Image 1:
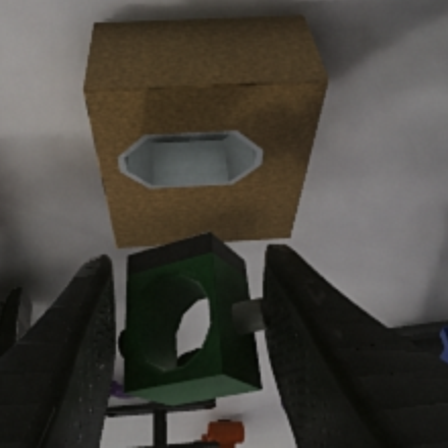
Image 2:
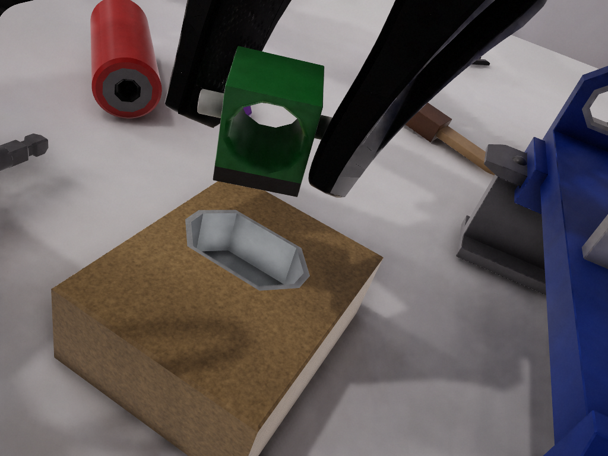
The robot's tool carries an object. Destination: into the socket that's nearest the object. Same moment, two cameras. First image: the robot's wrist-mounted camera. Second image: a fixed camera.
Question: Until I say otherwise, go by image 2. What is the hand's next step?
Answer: Swing the object's tail end 5.0 deg to the far side, pivoting on its leading end. Move the object 0.0022 m right and 0.0008 m to the near side. Then guide it straight in.

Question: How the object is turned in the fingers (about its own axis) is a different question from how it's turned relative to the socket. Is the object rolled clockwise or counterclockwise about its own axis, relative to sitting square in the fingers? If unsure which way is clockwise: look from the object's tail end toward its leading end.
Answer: Counterclockwise

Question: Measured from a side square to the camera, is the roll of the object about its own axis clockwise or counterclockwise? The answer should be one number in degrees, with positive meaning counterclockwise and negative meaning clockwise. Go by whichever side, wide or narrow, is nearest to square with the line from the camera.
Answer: +0.9
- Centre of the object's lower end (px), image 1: (187, 256)
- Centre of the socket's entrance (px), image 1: (191, 161)
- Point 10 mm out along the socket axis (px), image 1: (193, 191)
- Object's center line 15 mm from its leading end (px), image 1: (191, 324)
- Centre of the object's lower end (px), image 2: (259, 166)
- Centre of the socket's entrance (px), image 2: (246, 247)
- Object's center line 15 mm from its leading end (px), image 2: (269, 119)
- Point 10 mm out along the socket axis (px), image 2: (253, 221)
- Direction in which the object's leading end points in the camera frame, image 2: [-0.22, 0.70, 0.68]
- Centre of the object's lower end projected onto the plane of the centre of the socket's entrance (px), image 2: (239, 243)
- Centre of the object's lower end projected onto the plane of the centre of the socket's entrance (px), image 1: (182, 161)

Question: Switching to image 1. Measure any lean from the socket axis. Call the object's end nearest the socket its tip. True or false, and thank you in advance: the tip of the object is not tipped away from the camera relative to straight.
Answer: True

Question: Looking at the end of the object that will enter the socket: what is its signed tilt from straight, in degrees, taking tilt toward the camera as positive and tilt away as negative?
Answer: 5.4°

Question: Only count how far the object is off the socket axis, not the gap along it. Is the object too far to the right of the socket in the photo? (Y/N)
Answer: N
